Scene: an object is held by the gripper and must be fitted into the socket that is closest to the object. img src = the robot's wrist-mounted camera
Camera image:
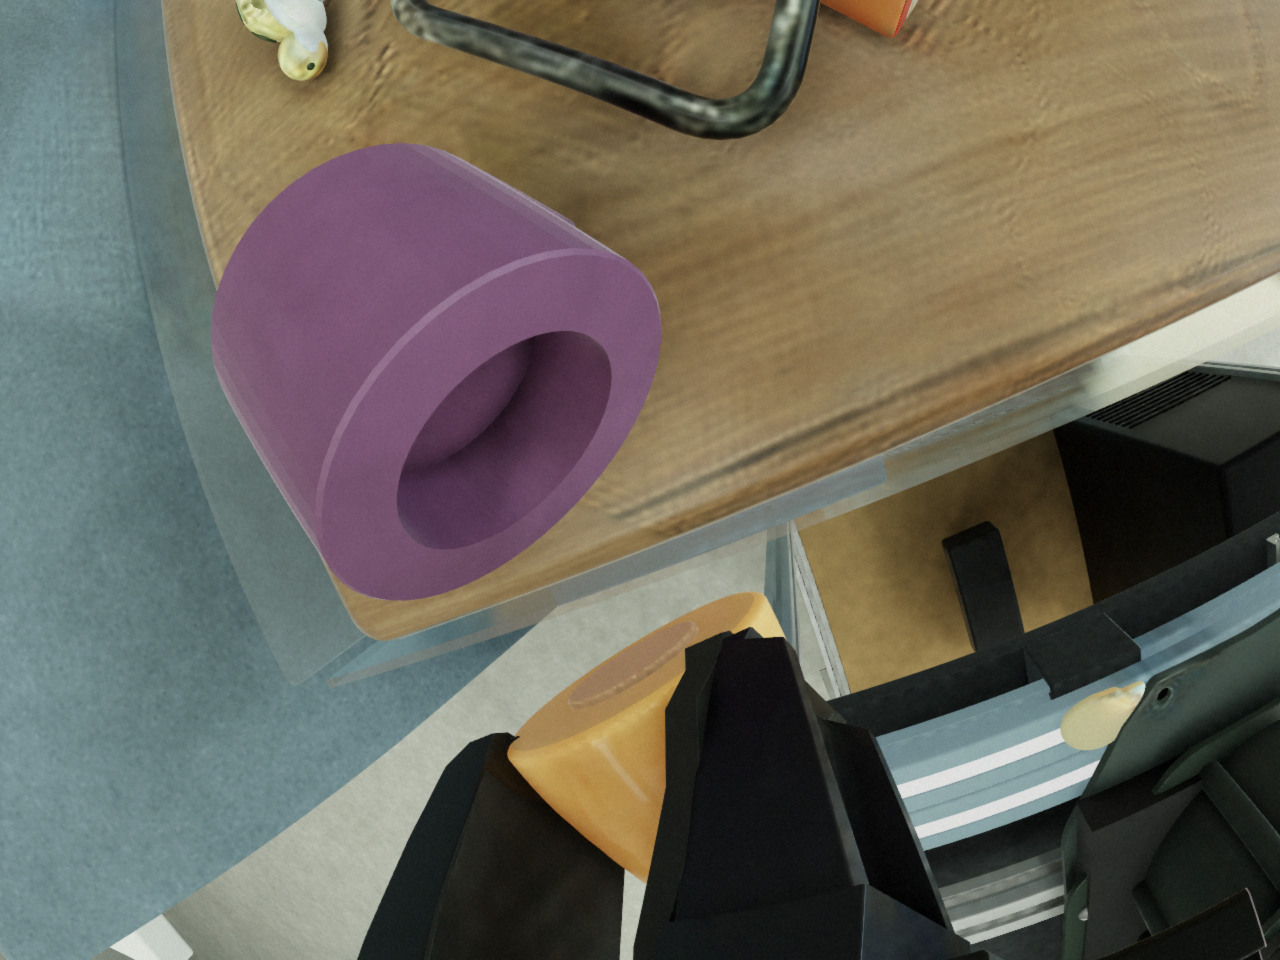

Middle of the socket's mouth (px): [512, 448]
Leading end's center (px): [626, 661]
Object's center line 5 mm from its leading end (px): [647, 694]
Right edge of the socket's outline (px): [608, 357]
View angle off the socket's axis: 59°
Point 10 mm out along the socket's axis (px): [559, 493]
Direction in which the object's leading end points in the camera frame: [-0.53, -0.85, 0.06]
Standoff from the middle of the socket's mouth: 31.8 mm
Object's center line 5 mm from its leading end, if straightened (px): [655, 689]
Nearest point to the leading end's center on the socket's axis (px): [677, 606]
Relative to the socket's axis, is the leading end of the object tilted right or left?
Right
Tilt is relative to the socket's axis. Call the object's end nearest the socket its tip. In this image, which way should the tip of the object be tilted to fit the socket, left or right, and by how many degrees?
Left, 13 degrees
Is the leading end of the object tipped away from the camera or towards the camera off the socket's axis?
Towards
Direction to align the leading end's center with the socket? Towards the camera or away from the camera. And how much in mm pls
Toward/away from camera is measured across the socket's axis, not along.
Towards, 1.1 mm
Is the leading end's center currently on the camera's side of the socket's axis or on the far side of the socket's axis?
Far side
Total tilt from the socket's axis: 23°
